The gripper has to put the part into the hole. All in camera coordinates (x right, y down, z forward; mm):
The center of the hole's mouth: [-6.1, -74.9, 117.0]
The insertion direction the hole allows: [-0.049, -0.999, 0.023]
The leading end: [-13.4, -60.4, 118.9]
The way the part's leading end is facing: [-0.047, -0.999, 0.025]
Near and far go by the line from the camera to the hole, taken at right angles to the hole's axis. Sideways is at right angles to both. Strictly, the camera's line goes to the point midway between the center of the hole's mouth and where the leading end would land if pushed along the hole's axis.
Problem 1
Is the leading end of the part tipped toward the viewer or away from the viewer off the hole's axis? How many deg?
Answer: 0.1° away

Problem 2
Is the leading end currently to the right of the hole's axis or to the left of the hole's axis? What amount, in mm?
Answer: 8 mm left

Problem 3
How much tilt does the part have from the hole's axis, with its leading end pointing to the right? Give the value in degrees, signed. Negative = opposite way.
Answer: 0.1

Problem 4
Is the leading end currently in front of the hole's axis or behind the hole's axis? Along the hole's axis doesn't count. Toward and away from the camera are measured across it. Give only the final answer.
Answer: behind
